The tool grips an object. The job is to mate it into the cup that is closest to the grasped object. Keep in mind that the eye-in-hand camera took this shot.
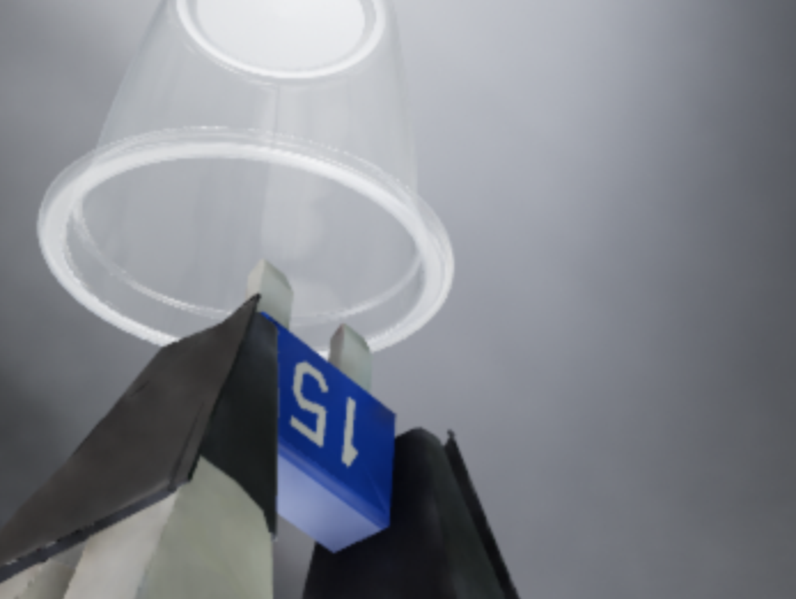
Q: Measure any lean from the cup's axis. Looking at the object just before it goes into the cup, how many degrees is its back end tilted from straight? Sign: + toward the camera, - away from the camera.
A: +12°

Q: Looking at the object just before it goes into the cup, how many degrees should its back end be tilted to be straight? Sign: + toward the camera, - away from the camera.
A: -12°

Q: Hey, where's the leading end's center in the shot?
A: (314, 299)

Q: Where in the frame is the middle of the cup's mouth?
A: (243, 265)

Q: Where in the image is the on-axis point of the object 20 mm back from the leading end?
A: (295, 459)

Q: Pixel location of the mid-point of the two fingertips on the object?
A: (297, 396)

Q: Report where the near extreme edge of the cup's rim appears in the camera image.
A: (253, 161)

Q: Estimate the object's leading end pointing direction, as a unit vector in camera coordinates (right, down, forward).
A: [0.08, -0.62, 0.78]

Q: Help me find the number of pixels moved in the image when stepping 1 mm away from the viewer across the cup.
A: 5.1

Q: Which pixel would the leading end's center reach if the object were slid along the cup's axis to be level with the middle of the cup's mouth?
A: (317, 272)

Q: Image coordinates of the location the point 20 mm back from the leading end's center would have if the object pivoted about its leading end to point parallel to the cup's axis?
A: (293, 481)
